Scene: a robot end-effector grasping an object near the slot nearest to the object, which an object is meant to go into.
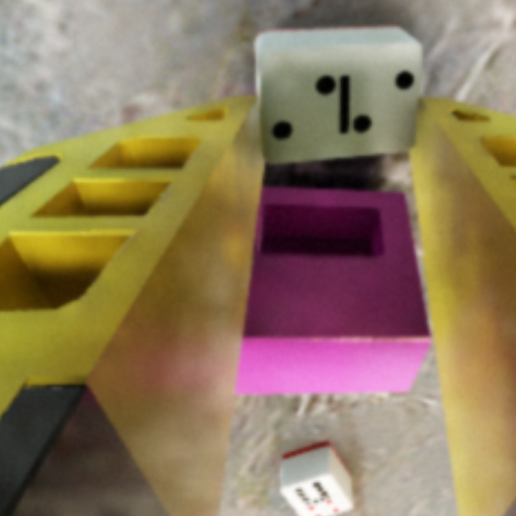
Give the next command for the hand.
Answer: Swing the object's tail end 8° right and 17° toward the camera, pivoting on its leading end. Twist it 8° clockwise, as seen from its tail end. Move the object 5.0 mm away from the camera. Then slide it straight in.
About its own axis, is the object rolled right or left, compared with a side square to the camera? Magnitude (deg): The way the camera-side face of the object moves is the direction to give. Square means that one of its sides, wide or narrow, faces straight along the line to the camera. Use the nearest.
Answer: right, 12°
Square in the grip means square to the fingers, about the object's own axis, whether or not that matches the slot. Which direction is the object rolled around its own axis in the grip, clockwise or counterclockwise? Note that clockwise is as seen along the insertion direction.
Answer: counterclockwise
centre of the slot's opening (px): (322, 229)
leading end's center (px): (336, 143)
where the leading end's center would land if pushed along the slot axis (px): (319, 247)
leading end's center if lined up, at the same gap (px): (339, 126)
